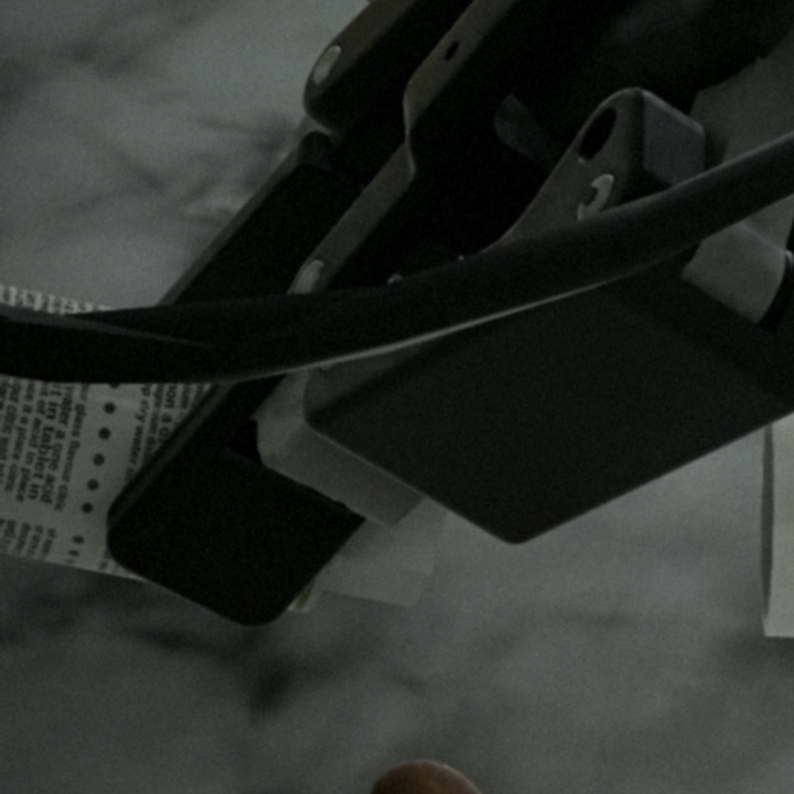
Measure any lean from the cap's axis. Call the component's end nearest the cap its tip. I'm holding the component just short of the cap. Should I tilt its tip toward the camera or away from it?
Toward the camera.
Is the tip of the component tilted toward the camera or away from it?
away
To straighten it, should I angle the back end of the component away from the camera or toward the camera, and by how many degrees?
Away from the camera, 9 degrees
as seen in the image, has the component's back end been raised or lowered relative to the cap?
it's been raised.
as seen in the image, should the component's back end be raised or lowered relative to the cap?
it should be lowered.
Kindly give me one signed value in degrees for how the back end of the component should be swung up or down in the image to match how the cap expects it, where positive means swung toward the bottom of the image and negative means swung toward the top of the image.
+11°
